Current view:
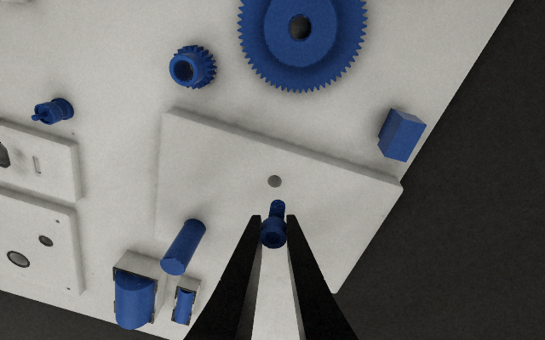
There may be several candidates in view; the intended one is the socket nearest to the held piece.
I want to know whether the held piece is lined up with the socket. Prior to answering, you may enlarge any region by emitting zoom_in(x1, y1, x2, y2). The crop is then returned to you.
zoom_in(230, 150, 330, 250)
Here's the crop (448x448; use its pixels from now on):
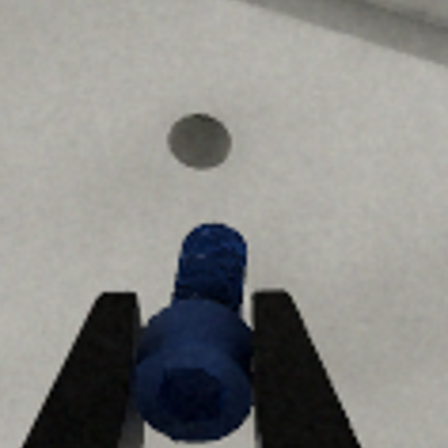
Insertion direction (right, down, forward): [0.12, -0.47, 0.87]
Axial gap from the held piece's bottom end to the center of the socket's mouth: 24.0 mm
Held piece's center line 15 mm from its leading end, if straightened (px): [200, 326]
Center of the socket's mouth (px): [199, 142]
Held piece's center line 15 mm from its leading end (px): [204, 317]
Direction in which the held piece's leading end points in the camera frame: [0.10, -0.39, 0.92]
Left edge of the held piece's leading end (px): [182, 241]
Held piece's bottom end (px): [214, 248]
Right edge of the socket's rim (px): [230, 148]
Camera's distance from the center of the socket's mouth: 16.6 cm

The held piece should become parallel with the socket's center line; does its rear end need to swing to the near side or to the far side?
Far side
